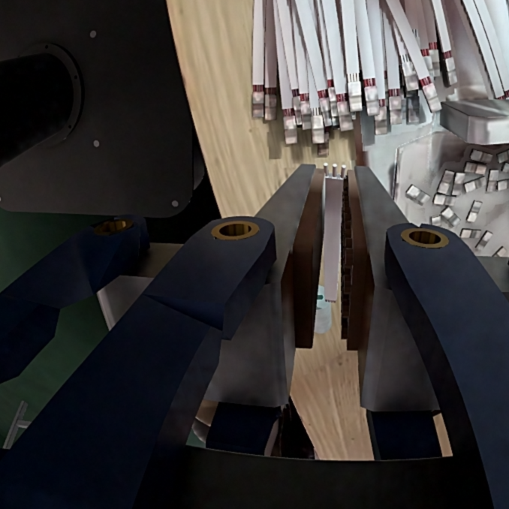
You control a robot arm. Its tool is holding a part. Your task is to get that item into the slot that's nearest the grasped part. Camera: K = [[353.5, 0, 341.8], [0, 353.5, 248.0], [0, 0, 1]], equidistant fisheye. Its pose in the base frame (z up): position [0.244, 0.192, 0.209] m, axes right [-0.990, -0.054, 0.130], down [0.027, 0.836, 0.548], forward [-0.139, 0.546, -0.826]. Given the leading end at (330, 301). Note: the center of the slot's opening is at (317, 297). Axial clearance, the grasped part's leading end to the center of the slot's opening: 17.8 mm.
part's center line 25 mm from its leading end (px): (330, 284)
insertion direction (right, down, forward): [-0.02, 0.49, 0.87]
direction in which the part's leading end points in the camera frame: [-0.04, 0.45, 0.89]
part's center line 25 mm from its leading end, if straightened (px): (329, 282)
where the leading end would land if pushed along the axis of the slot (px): (330, 311)
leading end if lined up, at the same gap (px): (315, 285)

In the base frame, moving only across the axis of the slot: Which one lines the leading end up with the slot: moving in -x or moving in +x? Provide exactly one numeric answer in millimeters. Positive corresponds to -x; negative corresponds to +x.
-7.6

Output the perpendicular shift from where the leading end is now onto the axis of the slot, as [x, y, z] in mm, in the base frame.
[7.6, -3.9, -9.2]

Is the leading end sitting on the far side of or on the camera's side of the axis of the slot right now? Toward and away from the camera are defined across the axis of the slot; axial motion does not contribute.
camera's side

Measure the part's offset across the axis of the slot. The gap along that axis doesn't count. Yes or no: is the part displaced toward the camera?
Yes

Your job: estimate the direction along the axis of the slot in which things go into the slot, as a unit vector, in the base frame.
[-0.09, 0.89, -0.45]

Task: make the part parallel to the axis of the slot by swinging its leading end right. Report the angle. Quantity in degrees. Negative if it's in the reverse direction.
+1.2

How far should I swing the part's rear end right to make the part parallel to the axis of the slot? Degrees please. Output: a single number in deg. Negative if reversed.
-1.2

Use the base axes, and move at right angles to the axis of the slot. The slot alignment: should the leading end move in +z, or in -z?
-z

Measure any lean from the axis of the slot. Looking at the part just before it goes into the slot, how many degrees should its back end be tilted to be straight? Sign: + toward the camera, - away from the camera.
-2.4°

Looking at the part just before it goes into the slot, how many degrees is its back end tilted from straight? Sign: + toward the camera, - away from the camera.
+2.4°

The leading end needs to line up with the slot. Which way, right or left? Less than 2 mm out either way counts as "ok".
left

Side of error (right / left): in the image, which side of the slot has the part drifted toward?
Right

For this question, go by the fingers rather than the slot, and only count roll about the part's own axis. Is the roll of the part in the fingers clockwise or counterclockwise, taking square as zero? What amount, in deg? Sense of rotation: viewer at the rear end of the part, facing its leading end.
5.6° clockwise
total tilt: 2.7°
